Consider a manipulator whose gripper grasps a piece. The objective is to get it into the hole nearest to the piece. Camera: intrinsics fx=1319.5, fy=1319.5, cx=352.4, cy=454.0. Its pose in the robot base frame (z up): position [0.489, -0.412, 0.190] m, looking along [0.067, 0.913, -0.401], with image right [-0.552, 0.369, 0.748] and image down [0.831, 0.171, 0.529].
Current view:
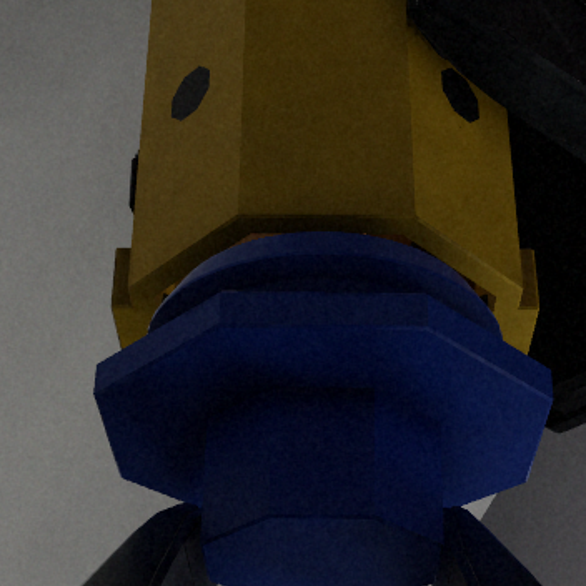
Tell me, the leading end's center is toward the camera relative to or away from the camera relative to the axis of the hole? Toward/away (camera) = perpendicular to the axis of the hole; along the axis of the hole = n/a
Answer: toward

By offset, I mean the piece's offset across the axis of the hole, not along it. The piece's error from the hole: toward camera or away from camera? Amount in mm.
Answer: Toward camera, 13 mm.

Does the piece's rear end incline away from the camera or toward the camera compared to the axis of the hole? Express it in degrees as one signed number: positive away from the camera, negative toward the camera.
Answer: 2

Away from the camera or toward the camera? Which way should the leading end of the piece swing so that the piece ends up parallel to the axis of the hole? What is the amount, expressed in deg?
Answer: away, 2°

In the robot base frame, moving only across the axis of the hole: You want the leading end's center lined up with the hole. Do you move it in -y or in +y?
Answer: +y

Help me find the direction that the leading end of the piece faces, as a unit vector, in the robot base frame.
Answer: [-0.72, 0.26, -0.65]

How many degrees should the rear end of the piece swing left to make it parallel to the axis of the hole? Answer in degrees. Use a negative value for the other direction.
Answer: -1

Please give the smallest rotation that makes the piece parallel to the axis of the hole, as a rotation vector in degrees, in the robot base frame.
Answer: [1, -2, -1]

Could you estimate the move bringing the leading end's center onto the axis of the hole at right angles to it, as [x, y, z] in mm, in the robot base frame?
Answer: [6.0, 11.3, -1.5]

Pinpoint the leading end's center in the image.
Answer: (325, 322)

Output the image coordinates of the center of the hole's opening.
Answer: (325, 335)

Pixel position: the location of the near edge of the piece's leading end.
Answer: (325, 225)

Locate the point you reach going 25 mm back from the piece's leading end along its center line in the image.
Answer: (322, 529)

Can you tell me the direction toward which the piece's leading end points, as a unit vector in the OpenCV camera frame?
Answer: [0.00, -0.89, 0.45]

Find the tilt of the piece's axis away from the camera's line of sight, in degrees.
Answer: 58°

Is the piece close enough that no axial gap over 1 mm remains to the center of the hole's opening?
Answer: no

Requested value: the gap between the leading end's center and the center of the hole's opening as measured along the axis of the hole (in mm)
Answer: 7 mm

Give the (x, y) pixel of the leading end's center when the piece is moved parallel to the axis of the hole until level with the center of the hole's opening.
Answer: (325, 272)

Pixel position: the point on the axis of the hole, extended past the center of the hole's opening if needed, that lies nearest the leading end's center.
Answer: (325, 383)
